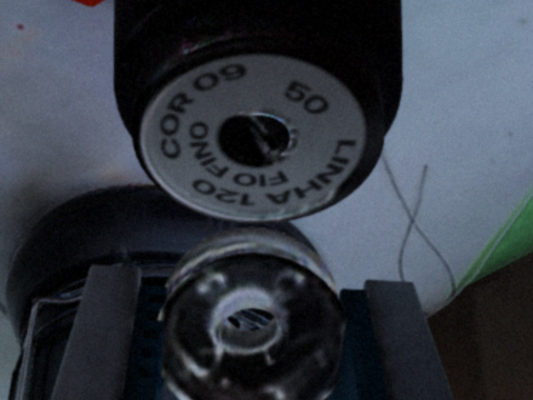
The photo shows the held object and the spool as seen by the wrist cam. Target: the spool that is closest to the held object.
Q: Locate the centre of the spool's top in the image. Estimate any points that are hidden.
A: (258, 138)
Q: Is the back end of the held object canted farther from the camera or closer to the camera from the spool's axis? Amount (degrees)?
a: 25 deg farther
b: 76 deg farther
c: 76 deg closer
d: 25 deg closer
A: d
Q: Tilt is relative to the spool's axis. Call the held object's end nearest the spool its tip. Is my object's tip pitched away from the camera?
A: Yes.
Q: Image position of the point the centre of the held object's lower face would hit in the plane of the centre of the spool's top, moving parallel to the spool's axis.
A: (251, 182)
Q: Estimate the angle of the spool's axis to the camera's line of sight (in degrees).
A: 43
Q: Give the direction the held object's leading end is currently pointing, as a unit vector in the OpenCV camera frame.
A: [-0.03, -0.42, 0.91]
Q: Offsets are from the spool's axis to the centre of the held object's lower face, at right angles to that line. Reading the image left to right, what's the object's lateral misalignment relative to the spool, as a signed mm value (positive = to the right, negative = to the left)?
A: -0.8 mm
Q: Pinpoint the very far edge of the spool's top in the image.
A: (257, 225)
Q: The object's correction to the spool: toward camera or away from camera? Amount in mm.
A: Toward camera, 7.8 mm.
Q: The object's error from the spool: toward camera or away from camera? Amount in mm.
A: Away from camera, 7.8 mm.
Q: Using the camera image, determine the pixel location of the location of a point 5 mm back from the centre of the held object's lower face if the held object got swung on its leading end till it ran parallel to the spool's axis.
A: (249, 340)
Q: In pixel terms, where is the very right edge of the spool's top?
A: (385, 140)
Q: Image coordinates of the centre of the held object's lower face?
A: (250, 307)
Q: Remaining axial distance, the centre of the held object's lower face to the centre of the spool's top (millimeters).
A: 20.8 mm
